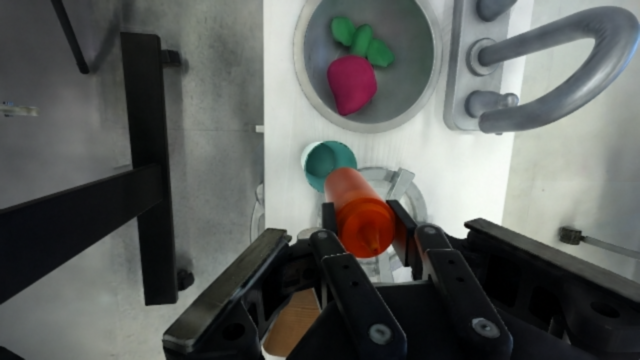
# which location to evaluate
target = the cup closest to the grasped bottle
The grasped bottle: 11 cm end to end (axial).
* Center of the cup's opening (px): [331, 167]
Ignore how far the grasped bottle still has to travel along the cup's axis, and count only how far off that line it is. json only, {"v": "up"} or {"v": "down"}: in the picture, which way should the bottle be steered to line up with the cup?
{"v": "up"}
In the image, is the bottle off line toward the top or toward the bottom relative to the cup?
Toward the bottom
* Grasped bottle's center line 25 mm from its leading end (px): [348, 196]
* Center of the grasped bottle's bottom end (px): [344, 186]
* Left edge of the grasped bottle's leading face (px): [323, 186]
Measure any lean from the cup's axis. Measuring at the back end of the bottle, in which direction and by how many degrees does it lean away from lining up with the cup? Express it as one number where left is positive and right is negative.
+7°
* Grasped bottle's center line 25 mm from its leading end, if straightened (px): [352, 193]
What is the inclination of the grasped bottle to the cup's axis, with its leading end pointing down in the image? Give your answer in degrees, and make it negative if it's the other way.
-4
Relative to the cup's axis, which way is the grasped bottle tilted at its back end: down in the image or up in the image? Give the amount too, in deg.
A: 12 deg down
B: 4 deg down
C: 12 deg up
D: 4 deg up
B
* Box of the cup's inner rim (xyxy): [305, 141, 356, 193]
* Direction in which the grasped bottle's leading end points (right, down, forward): [-0.05, -0.24, 0.97]
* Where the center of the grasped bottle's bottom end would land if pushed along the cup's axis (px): [339, 182]
